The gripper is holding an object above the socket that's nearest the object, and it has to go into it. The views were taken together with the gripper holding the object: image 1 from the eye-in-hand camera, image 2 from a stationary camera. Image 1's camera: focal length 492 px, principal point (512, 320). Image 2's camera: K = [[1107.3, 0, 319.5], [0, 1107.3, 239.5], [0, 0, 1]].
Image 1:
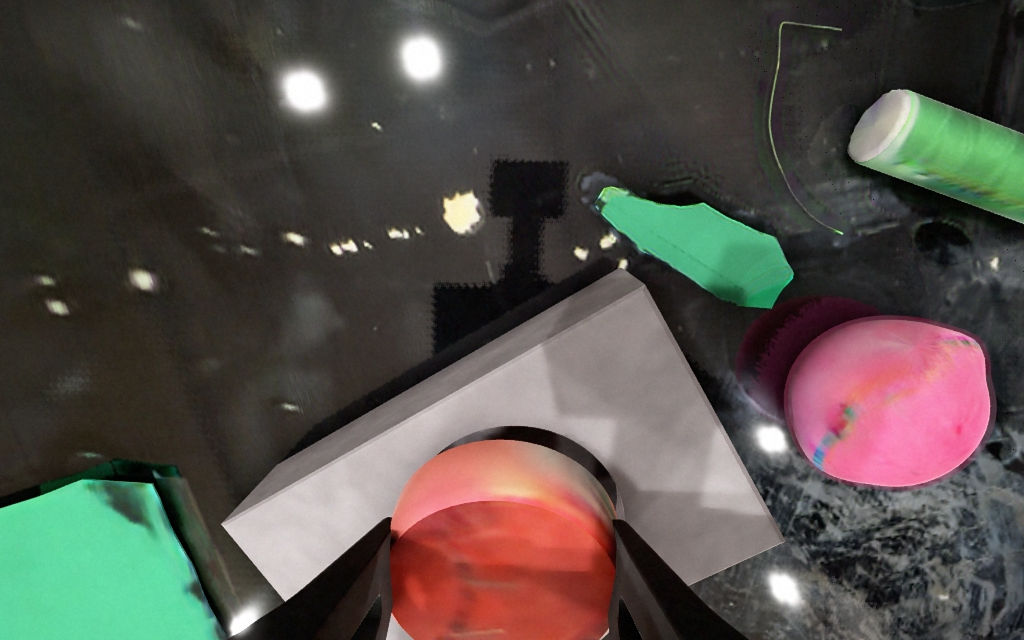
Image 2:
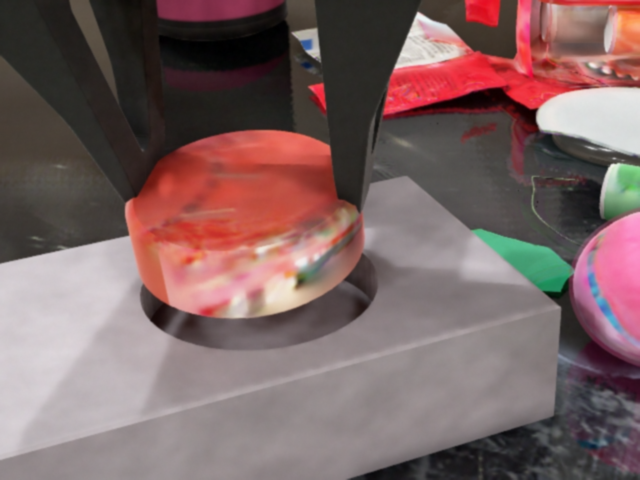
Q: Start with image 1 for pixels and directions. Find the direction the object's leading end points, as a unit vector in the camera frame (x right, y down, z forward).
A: [0.05, -0.37, 0.93]
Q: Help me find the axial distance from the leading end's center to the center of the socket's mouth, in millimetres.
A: 6.2 mm
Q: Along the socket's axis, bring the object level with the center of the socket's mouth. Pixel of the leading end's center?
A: (506, 511)
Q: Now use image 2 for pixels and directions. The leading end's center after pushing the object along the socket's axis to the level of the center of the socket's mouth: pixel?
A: (253, 274)
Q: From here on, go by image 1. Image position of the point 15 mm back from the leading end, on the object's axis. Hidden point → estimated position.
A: (501, 581)
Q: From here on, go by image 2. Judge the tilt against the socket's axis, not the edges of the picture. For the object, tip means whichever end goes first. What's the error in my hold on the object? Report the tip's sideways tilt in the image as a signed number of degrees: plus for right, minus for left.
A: 3.2°
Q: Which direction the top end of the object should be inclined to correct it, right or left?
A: It should be inclined to the right.
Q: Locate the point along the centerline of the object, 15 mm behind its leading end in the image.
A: (243, 197)
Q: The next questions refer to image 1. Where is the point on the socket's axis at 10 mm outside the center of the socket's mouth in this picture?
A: (514, 552)
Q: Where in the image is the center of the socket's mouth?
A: (515, 525)
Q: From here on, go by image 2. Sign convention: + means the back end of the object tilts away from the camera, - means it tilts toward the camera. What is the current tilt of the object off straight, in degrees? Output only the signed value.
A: -7.4
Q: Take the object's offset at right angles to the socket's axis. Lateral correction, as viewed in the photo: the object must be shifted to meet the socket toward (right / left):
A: Right
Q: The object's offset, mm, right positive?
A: -1.2 mm
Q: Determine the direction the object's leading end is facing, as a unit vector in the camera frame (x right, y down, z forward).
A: [0.09, 0.81, 0.58]
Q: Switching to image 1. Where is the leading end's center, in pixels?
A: (505, 527)
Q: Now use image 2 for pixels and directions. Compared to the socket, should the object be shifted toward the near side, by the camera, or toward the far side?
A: Toward the near side, 4.4 mm.
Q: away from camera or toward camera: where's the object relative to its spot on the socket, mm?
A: away from camera, 4.4 mm
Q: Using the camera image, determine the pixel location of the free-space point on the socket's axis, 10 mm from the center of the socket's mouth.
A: (256, 245)
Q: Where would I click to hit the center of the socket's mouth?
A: (259, 283)
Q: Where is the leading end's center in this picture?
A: (251, 251)
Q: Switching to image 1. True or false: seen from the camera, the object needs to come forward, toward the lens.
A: False
